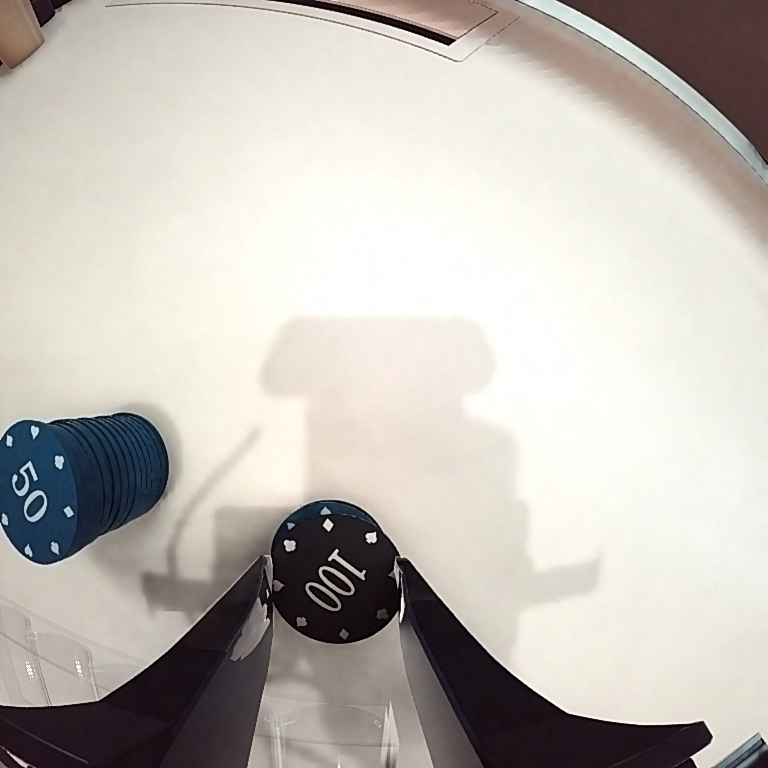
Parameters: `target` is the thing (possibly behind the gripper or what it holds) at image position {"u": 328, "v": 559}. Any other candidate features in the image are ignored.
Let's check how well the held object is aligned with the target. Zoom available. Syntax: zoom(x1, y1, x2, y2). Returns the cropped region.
zoom(210, 480, 470, 740)
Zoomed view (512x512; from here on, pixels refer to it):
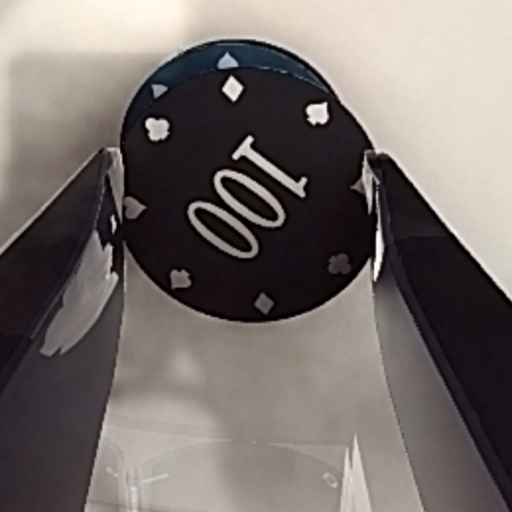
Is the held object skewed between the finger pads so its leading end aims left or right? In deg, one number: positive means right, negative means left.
0
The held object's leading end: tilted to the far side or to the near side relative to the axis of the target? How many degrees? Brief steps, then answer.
Leading end at (249,195)
10 mm back along its center line: (244,211)
If it were straight, that would be at (245,220)
The difference has a component of 8.7 px to the near side
At about 6.78 px/mm, that's 8.7 / 6.78 = 1.3 mm
Its rear end leans asin(1.3 / 10) = 7° that way, so its leading end points to the far side
Answer: 7° to the far side
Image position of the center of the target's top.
(233,157)
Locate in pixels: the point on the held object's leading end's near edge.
(276,69)
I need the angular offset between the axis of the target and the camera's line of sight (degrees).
18
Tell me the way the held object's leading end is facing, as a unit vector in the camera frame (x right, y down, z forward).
[-0.06, 0.29, 0.95]
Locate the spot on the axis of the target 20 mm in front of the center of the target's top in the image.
(223,197)
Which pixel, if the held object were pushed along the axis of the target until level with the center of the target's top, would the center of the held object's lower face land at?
(254,161)
